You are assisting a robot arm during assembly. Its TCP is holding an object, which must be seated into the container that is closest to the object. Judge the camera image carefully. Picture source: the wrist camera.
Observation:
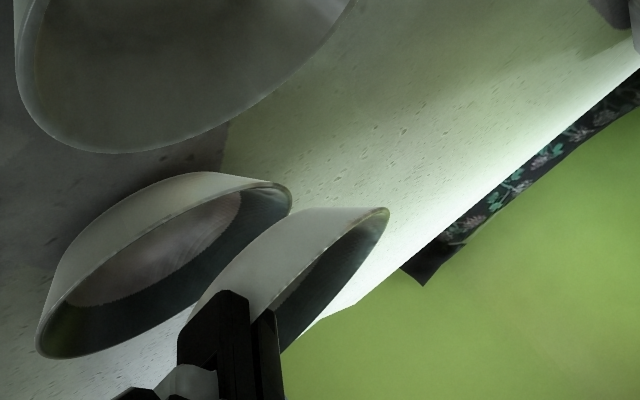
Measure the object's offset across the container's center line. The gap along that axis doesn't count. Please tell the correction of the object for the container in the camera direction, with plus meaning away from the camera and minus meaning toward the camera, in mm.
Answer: +2 mm
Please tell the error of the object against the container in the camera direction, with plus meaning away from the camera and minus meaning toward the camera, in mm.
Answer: -2 mm
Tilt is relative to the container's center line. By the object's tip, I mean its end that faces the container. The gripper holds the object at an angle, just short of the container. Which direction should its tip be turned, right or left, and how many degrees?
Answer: Right, 11 degrees
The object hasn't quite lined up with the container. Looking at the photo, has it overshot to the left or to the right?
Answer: It has overshot to the right.
